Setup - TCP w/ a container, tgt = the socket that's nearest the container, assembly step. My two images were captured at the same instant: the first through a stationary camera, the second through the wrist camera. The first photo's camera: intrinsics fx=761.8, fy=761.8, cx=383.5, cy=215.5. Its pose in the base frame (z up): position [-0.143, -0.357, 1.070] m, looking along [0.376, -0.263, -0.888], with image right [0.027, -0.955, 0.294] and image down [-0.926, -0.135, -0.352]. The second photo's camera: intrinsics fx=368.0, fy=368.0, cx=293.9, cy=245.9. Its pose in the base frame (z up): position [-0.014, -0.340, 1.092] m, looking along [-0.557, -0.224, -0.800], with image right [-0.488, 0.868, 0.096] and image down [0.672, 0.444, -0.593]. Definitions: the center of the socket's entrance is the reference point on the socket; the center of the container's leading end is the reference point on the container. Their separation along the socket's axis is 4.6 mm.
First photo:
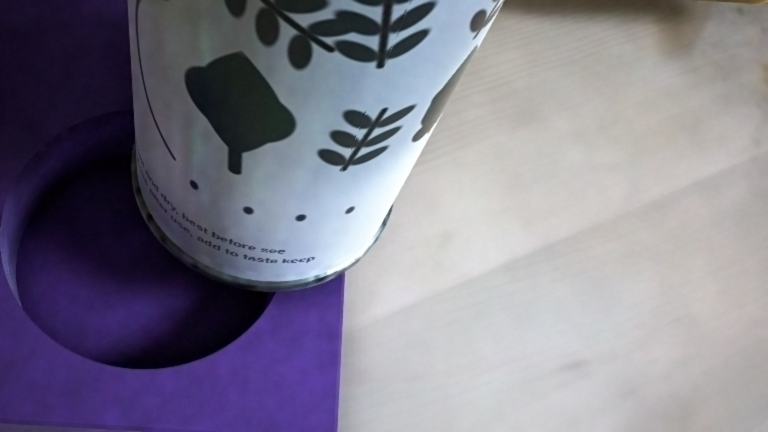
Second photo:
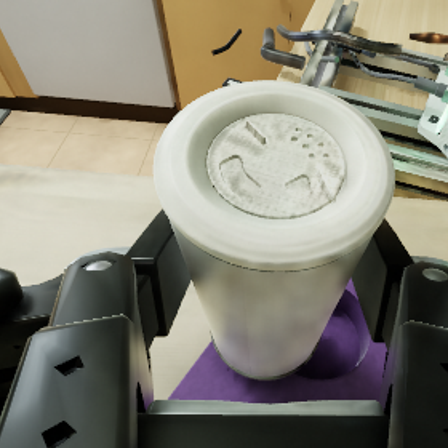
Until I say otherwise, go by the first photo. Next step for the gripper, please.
Swing the container's top 3.5° right and 5.8° to the near side, pivoting on its lower end. Move the container 18.5 mm left and 15.9 mm to the near side. Then slide it straight in.
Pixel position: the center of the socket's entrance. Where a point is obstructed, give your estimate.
[152, 230]
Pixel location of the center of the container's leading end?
[268, 171]
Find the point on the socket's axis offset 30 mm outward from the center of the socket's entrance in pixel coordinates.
[157, 166]
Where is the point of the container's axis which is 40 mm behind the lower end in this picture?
[299, 39]
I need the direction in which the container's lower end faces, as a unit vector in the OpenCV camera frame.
[-0.25, 0.46, 0.86]
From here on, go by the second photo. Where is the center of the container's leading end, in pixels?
[266, 322]
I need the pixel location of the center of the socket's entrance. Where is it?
[316, 324]
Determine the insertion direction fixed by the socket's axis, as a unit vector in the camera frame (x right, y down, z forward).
[-0.10, 0.59, 0.80]
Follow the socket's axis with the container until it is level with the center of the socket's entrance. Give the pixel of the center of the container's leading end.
[266, 326]
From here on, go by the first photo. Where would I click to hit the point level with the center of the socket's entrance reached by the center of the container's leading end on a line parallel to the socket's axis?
[264, 180]
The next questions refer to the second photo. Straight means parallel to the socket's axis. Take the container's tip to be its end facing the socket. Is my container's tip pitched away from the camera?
Yes.
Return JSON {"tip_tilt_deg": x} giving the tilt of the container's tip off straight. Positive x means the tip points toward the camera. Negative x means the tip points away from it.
{"tip_tilt_deg": -6.7}
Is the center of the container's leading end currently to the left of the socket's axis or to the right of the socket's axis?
left
